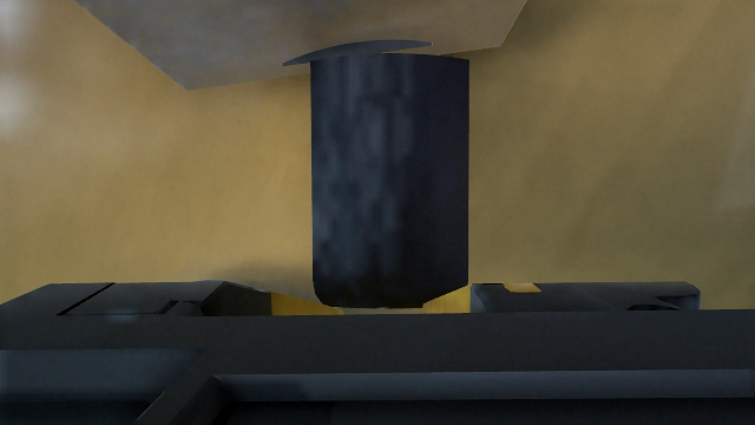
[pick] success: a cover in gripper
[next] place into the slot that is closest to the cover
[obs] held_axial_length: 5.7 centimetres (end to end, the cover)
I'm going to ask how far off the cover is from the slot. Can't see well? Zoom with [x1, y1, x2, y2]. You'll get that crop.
[140, 0, 550, 410]
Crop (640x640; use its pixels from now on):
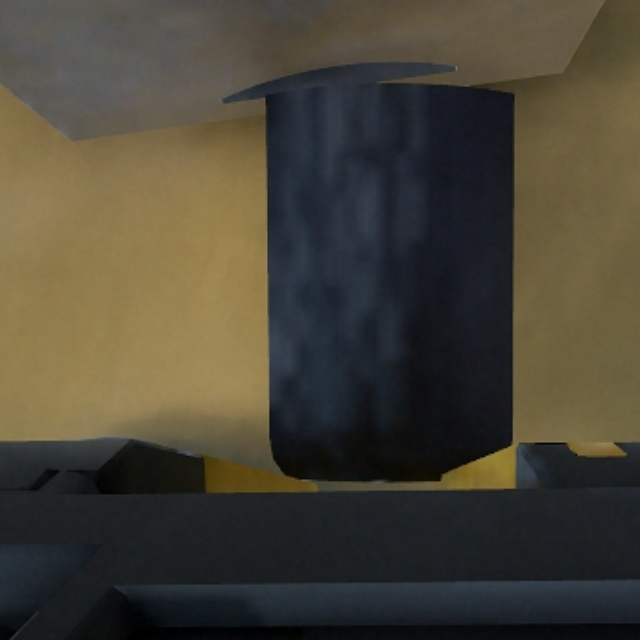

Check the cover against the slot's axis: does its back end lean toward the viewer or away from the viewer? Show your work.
If it were straight, the cover would be seen about 66° from end-on
It's seen about 73° from end-on
Its back end leans 73 - 66 = 7° away from the viewer, so its leading end points toward the viewer
So: Away

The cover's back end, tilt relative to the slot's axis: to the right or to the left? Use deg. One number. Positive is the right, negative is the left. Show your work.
Leading end at (390, 89)
50 mm back along its center line: (389, 434)
If it were straight, that would be at (441, 438)
The difference has a component of 50.4 px to the left
At about 7.04 px/mm, that's 50.4 / 7.04 = 7.2 mm
Its back end leans asin(7.2 / 50) = 8° that way, so its leading end points to the right
So: -8

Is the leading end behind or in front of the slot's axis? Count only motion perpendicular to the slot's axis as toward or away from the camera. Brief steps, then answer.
Leading end at (390, 89), slot at (337, 77)
Gap along the axis ≈ 5.6 mm
Pushed straight in, it lands at (384, 52)
Its miss has a component of 16.6 px toward the viewer
Scale that way ≈ 3.22 px/mm
Offset = 16.6 / 3.22 = 5.2 mm
So: In front

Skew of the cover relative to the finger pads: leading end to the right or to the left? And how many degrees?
1 degree right
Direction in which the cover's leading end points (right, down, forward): [0.00, -1.00, -0.05]
